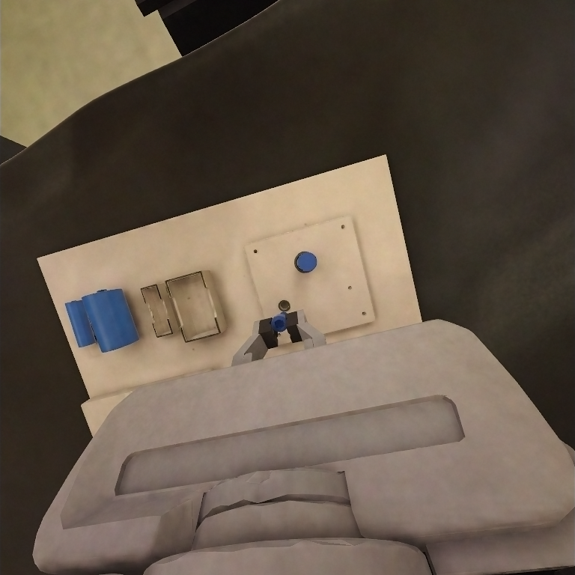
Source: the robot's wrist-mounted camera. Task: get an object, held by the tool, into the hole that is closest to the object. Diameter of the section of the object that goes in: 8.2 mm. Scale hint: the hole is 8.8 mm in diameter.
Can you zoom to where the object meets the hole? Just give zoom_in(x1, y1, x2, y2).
zoom_in(250, 260, 350, 360)
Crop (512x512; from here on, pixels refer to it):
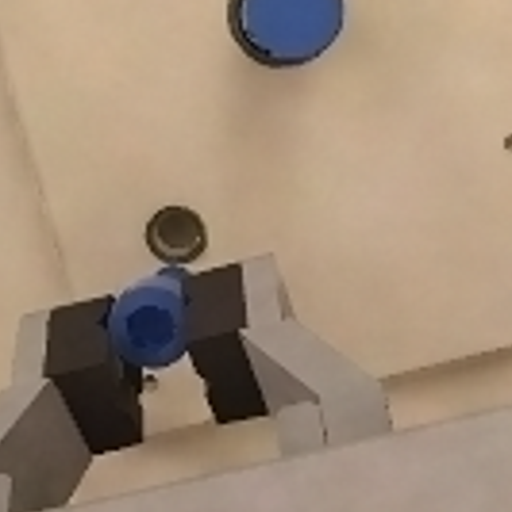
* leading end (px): (173, 287)
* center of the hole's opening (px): (176, 235)
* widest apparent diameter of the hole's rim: 45 px
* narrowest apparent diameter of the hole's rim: 43 px
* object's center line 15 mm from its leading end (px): (161, 307)
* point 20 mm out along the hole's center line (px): (171, 256)
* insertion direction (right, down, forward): [0.04, -0.11, 0.99]
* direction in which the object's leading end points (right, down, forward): [0.11, -0.08, 0.99]
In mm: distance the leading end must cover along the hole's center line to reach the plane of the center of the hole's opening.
Hard to tell from nearly end-on: about 20 to 44 mm. A look from the side would help.
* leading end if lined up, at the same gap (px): (167, 270)
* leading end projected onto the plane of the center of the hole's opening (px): (182, 250)
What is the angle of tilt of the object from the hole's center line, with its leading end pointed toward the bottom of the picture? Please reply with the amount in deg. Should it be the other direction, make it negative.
+1
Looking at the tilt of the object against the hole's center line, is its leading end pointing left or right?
right
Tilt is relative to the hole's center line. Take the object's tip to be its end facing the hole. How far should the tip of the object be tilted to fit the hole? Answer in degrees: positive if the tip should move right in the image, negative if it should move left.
-4°
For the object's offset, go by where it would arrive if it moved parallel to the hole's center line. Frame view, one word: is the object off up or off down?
down
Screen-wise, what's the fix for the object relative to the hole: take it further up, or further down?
Take it further up on the screen.
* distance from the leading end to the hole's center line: 3.3 mm
